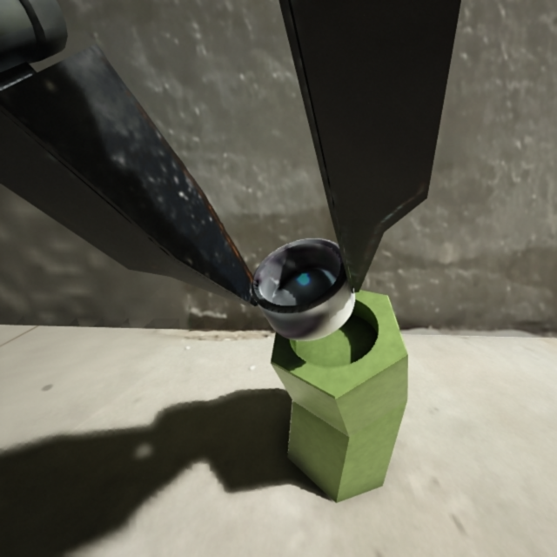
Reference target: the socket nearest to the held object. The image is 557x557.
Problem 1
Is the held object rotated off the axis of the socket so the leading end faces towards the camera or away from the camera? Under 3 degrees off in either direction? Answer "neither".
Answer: Away

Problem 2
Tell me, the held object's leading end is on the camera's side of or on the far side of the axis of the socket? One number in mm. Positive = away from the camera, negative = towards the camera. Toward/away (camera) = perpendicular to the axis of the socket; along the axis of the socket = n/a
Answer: 3

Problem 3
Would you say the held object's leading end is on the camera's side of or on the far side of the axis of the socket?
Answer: Far side

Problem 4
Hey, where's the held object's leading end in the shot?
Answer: [309, 302]

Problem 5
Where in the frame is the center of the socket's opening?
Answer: [331, 327]

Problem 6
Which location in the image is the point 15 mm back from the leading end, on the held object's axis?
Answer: [296, 271]

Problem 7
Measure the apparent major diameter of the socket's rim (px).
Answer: 90 px

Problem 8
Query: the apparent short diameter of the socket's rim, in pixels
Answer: 70 px

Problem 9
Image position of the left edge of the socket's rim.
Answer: [289, 338]

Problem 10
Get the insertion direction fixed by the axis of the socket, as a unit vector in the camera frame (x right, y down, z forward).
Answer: [0.31, 0.76, 0.57]

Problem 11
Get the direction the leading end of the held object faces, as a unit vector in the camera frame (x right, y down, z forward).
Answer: [0.34, 0.67, 0.66]

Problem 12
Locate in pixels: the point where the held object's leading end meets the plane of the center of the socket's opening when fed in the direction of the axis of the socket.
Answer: [316, 323]

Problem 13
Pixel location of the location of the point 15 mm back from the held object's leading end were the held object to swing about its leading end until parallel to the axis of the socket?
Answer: [297, 267]

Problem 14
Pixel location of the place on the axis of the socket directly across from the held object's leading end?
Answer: [324, 305]
